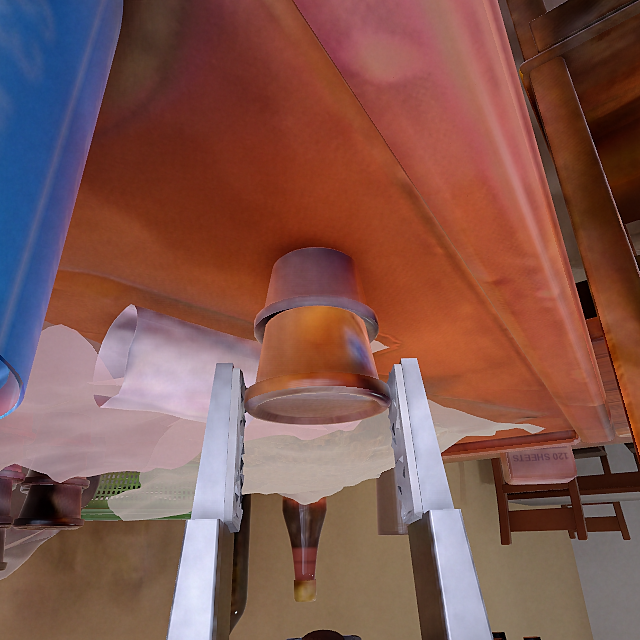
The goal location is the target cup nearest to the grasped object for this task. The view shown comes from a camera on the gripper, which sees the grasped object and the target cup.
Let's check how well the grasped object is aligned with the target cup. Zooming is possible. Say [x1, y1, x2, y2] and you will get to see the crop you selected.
[150, 190, 410, 450]
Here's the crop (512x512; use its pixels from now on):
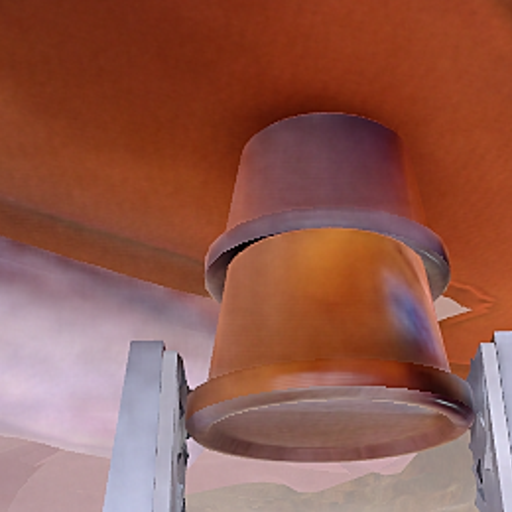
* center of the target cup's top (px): [328, 289]
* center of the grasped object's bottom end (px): [325, 268]
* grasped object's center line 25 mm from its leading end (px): [330, 428]
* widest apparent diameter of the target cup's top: 247 px
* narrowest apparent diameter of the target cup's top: 98 px
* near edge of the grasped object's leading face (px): [324, 224]
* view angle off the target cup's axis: 66.6°
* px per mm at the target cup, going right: 6.0
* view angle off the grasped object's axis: 66.2°
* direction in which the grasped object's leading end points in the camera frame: [-0.03, -0.91, 0.42]
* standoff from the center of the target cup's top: 1.9 mm
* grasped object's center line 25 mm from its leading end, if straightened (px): [328, 427]
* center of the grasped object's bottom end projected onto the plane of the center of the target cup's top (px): [325, 256]
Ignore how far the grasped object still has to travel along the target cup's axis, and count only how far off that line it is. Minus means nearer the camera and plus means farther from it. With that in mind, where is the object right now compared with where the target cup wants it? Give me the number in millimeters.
-12.6 mm
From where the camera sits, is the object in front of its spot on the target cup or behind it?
in front
